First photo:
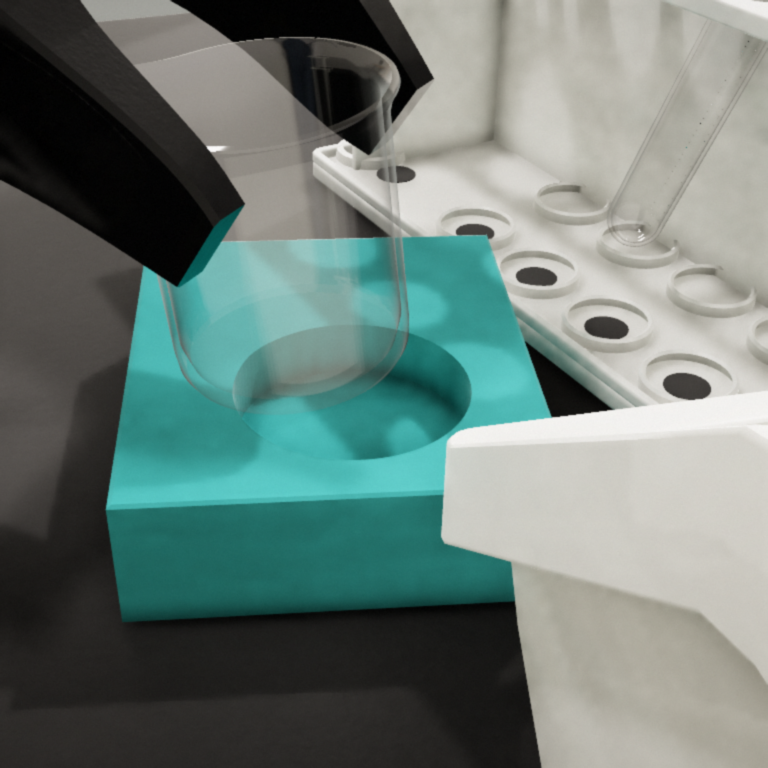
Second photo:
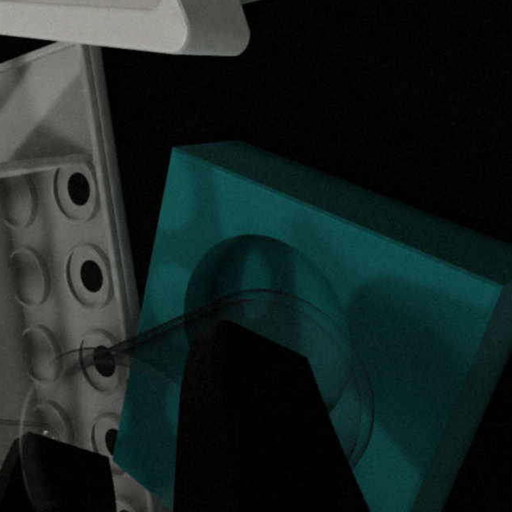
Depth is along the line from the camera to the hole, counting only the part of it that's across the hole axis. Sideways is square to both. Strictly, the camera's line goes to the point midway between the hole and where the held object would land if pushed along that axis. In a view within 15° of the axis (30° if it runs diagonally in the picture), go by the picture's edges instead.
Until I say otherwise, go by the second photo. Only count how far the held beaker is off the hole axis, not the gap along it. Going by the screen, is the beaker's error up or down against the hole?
The error is down on the screen.
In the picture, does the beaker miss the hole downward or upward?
It misses downward in the picture.
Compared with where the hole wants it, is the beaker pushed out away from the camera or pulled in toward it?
Pulled in
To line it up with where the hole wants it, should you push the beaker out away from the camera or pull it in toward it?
Push out
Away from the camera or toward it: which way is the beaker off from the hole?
toward
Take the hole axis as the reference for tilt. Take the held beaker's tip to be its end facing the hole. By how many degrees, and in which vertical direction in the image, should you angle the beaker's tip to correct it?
4° down
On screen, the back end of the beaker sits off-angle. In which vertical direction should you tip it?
Up
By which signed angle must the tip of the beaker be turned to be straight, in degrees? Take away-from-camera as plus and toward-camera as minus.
-5°
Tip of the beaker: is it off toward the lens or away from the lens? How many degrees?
Away from the lens, 5°
